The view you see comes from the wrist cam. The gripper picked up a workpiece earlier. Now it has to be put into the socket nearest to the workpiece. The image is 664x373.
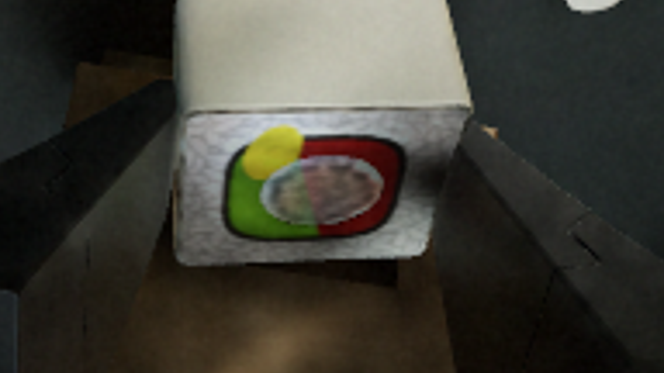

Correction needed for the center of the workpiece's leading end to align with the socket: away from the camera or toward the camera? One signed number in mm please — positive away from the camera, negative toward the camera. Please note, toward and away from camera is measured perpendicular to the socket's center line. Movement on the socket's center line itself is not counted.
+2.6

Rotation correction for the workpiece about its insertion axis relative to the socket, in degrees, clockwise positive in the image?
+11
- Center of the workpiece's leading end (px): [293, 201]

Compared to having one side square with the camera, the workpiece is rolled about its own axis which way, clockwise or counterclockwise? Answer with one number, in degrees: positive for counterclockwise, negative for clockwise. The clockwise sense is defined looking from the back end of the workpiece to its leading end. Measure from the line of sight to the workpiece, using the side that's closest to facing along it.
+13
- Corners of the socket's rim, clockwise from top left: [194, 115], [430, 153], [421, 292], [170, 253]
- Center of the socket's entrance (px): [304, 201]
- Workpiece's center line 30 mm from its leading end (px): [312, 76]
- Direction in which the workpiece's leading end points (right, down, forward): [-0.07, 0.69, 0.72]
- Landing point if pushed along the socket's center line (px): [289, 212]

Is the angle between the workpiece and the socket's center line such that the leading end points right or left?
Right

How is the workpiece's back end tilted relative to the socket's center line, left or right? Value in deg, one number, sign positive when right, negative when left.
-6

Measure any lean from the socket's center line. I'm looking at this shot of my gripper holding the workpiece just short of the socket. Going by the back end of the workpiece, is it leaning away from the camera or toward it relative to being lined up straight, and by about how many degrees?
Away from the camera, 12°

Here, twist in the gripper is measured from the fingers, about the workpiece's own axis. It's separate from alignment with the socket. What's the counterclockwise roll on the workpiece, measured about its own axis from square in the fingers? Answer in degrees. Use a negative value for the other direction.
+10
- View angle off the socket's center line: 22°
